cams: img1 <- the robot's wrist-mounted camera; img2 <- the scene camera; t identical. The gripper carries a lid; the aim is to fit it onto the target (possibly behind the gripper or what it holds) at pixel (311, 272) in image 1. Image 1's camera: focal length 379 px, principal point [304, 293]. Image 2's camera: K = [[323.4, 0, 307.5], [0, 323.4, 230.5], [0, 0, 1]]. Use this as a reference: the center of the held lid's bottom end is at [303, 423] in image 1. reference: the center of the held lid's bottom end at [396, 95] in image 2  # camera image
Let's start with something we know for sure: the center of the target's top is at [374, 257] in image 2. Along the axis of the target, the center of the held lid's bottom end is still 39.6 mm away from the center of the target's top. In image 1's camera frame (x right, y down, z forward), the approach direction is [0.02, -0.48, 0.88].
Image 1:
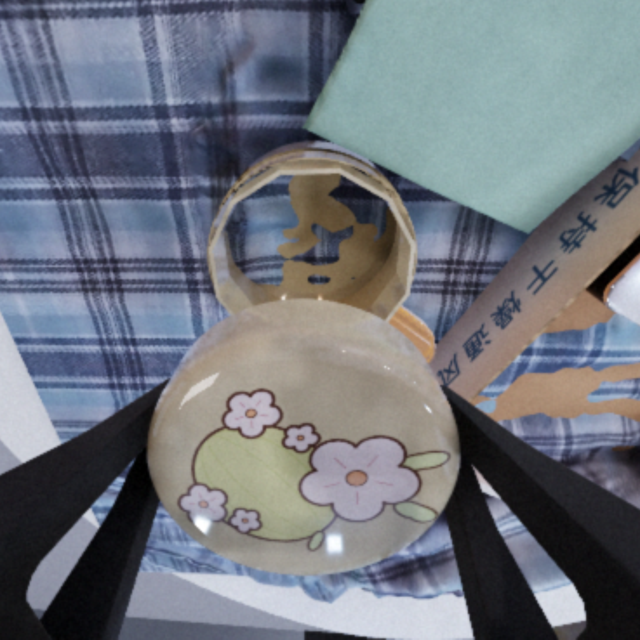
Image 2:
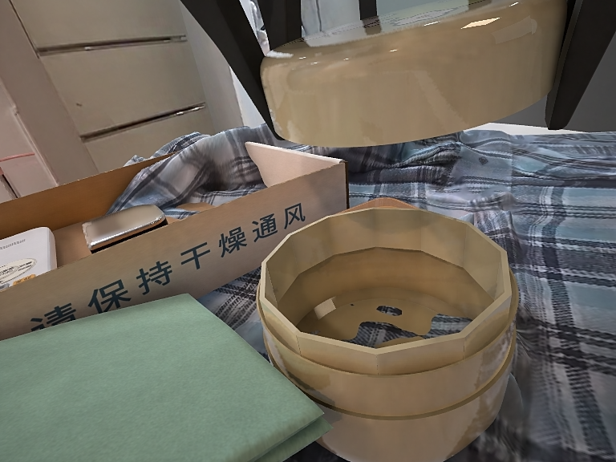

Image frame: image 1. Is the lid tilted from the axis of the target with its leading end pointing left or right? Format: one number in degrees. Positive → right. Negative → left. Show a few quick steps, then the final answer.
Leading end at [303, 423]
20 mm back along its center line: [302, 483]
If it were straight, that would be at [301, 491]
The difference has a component of 0.3 px right
At about 4.37 px/mm, that's 0.3 / 4.37 = 0.1 mm
Its back end leans asin(0.1 / 20) = 0° that way
Final answer: 0
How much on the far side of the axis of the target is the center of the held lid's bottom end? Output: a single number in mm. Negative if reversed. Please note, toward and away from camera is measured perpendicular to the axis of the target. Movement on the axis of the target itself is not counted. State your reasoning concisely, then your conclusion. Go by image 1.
Image 1: leading end at [303, 423], target at [311, 272]
Image 2: leading end at [396, 95], target at [374, 257]
Let g be the gap along the axis, d the offset away from image 1's camera, and s the offset to the right in image 1
s ≈ -1.5 mm
In image 1 it looks 41.8 mm out along the axis: 0.43 g + 0.9 d + 0.01 s = 41.8
In image 2 it looks 46.9 mm out along the axis: 0.83 g + 0.52 d + 0.18 s = 46.9
Solving: g = 39.6 mm, d = 27.6 mm
Final answer: 27.6
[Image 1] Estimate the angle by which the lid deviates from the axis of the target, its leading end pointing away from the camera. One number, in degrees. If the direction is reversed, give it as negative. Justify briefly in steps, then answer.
If it were straight, the lid would be seen about 48° from end-on
It's seen about 41° from end-on
Its back end leans 48 - 41 = 7° toward the camera, so its leading end points away from the camera
Final answer: 7
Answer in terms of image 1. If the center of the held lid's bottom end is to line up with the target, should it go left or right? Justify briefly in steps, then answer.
Leading end at [303, 423], target at [311, 272]
Gap along the axis ≈ 39.6 mm
Pushed straight on, it lands at [306, 339]
Its miss has a component of 4.4 px left
Scale that way ≈ 2.85 px/mm
Offset = 4.4 / 2.85 = 1.5 mm
Final answer: right
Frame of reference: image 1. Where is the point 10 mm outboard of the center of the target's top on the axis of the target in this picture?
[311, 286]
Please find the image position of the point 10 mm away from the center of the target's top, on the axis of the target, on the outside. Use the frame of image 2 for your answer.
[371, 227]
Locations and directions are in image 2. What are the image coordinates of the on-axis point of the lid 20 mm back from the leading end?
[391, 15]
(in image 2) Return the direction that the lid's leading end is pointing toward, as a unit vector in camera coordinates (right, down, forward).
[0.22, 0.81, 0.55]
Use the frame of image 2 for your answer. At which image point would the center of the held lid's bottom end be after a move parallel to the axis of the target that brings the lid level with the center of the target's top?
[400, 215]
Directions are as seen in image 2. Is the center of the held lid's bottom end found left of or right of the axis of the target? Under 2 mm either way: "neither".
right
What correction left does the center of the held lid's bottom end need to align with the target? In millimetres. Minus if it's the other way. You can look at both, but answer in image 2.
9.0
